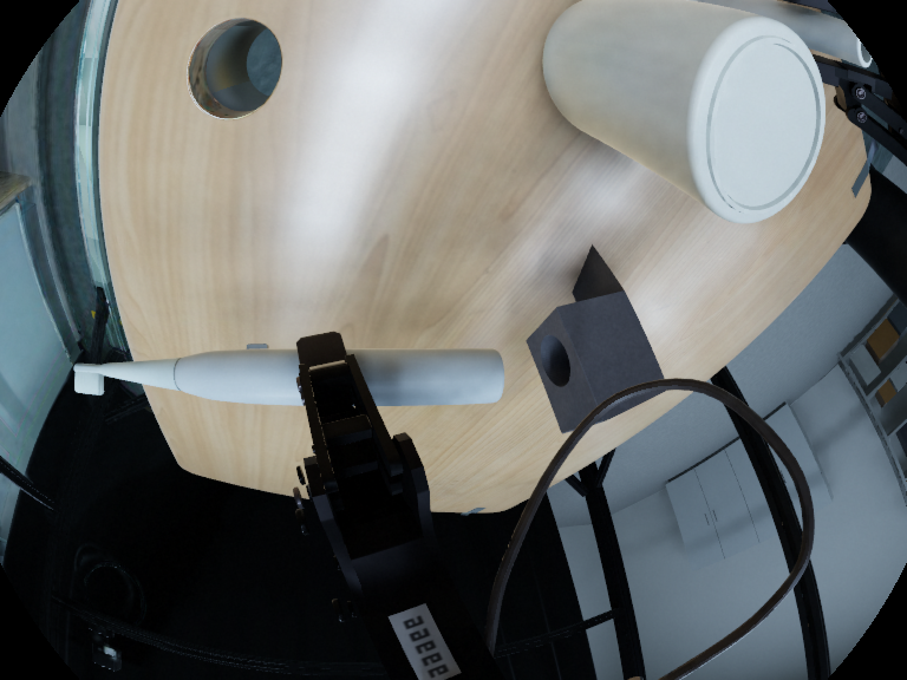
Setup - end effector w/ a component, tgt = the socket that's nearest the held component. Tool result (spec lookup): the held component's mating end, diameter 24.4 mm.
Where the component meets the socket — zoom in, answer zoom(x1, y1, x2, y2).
zoom(320, 260, 660, 600)
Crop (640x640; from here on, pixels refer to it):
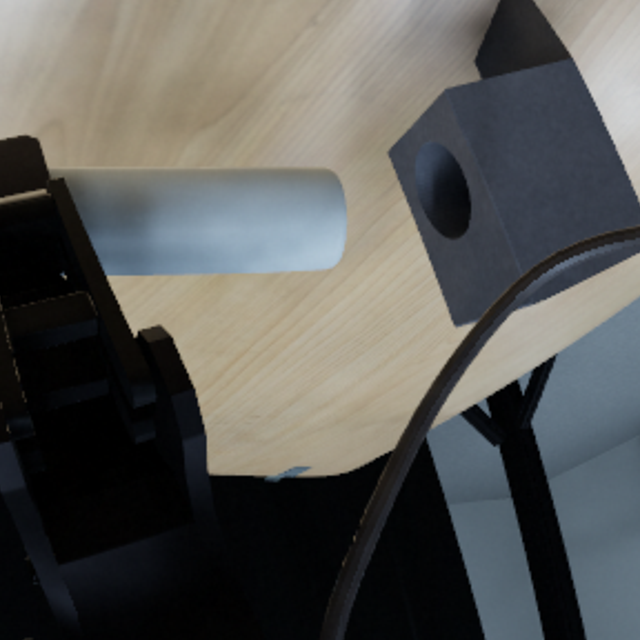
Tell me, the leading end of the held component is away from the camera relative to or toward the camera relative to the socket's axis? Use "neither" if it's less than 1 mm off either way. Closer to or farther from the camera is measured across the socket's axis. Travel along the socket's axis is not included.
toward
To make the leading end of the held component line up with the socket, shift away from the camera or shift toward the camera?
away
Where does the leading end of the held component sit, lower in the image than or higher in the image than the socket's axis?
higher
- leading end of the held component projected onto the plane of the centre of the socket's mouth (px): (446, 182)
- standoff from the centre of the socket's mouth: 33.0 mm
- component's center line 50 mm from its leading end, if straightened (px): (124, 276)
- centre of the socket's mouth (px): (441, 190)
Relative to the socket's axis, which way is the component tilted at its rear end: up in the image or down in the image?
up
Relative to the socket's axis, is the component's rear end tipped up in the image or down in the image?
up
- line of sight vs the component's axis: 70 deg
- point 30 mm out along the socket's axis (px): (339, 222)
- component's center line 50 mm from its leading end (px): (116, 221)
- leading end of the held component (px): (331, 217)
